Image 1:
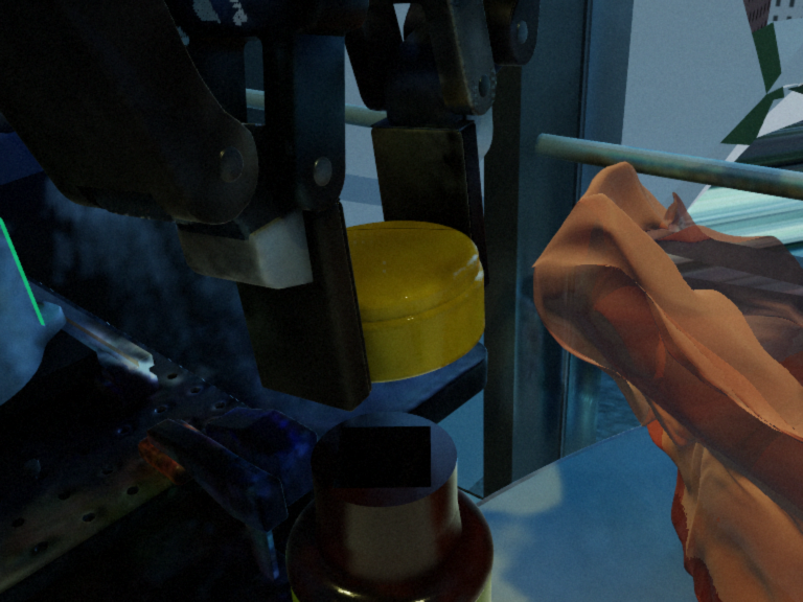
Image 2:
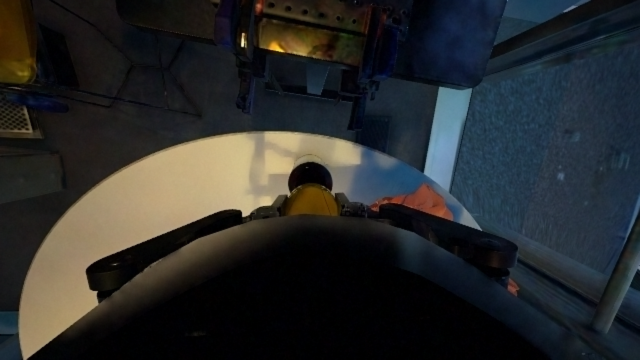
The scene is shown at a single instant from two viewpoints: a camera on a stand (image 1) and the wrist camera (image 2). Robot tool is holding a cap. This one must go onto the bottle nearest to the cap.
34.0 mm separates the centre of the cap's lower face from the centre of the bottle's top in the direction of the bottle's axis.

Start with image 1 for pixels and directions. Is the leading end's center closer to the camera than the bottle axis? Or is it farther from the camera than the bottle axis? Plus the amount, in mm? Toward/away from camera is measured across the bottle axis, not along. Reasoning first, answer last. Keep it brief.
Image 1: leading end at (385, 329), bottle at (384, 455)
Image 2: leading end at (311, 207), bottle at (311, 191)
Let g be the gap along the axis, d the offset away from image 1's camera, and s the offset to the right in image 1
s ≈ 1.9 mm
In image 1 it looks 24.9 mm out along the axis: 0.77 g + 0.64 d = 24.9
In image 2 it looks -0.7 mm across the axis (right is positive): 0.83 d + 0.56 s = -0.7
Solving: g = 34.1 mm, d = -2.1 mm
=> 2.1 mm closer

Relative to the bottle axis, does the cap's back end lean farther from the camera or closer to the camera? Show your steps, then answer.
If it were straight, the cap would be seen about 59° from end-on
It's seen about 62° from end-on
Its back end leans 62 - 59 = 3° farther from the camera, so its leading end points closer to the camera
=> Farther

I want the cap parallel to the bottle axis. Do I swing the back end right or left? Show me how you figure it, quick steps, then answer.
Leading end at (385, 329)
10 mm back along its center line: (379, 284)
If it were straight, that would be at (383, 285)
The difference has a component of 3.7 px left
At about 5.11 px/mm, that's 3.7 / 5.11 = 0.7 mm
Its back end leans asin(0.7 / 10) = 4° that way, so its leading end points right
=> Right
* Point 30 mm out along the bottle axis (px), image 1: (377, 341)
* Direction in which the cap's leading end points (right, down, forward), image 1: [0.11, 0.89, 0.44]
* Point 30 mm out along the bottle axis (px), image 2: (311, 202)
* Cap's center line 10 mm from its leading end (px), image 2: (311, 211)
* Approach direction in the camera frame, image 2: [-0.06, -0.24, 0.97]
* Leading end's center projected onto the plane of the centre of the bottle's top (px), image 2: (310, 194)
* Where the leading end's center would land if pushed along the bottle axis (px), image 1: (393, 461)

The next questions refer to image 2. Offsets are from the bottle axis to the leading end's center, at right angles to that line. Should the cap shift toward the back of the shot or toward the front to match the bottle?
Toward the front

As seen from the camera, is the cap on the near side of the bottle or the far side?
far

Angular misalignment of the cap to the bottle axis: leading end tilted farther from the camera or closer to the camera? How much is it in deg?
5° farther

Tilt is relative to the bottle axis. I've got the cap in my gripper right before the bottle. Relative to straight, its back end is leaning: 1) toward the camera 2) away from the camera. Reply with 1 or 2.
1
